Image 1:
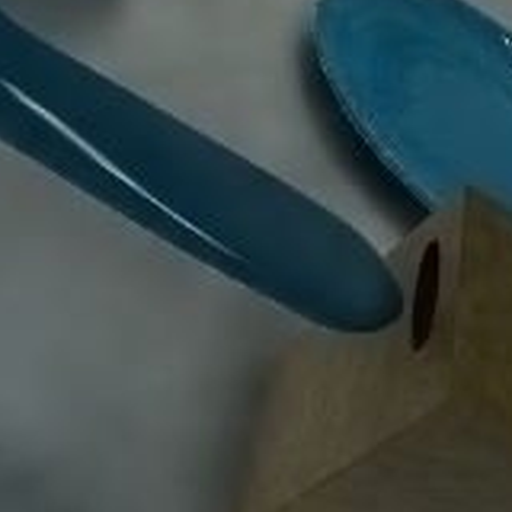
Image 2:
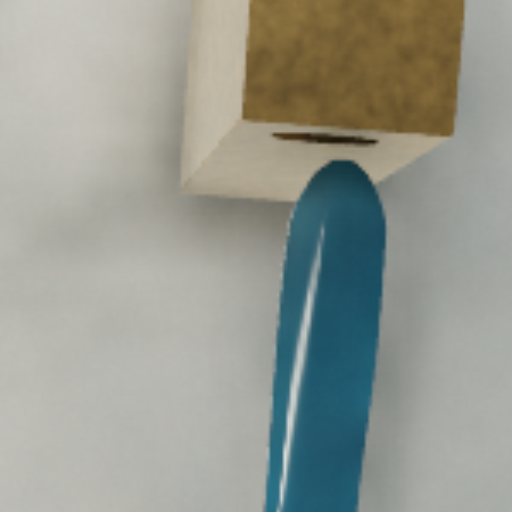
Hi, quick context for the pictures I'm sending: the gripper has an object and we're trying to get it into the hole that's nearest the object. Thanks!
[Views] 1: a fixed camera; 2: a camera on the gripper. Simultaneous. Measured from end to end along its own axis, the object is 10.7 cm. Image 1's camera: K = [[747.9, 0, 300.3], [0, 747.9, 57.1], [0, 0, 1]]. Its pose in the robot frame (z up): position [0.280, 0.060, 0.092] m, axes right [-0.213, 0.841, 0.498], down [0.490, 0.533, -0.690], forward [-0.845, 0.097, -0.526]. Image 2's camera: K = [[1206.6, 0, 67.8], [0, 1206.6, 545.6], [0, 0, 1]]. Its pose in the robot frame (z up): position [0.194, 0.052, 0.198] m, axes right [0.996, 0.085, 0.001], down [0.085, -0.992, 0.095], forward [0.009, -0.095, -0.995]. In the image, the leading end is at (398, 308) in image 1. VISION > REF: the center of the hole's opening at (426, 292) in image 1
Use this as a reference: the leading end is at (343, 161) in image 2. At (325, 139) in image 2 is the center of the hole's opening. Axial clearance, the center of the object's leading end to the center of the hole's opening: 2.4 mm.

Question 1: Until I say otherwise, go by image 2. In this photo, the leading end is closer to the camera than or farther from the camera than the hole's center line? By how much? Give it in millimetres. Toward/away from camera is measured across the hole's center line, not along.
farther, 1.8 mm
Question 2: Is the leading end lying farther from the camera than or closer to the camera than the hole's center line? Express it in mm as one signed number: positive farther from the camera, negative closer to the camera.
1.8
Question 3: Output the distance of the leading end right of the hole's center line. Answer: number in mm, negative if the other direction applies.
2.5
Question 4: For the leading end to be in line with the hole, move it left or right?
left
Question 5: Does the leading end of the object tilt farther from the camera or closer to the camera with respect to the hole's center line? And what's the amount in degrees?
0°
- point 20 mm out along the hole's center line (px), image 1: (260, 195)
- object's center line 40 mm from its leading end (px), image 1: (46, 103)
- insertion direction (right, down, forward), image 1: [0.85, 0.52, 0.12]
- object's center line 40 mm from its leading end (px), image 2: (316, 474)
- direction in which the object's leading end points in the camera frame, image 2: [0.07, -0.99, -0.09]
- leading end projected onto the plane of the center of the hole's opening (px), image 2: (344, 142)
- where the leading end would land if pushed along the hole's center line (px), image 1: (417, 319)
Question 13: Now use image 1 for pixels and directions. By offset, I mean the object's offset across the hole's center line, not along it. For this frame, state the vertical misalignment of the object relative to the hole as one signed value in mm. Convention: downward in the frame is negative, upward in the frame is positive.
-2.8 mm
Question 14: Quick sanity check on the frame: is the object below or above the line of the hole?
Below
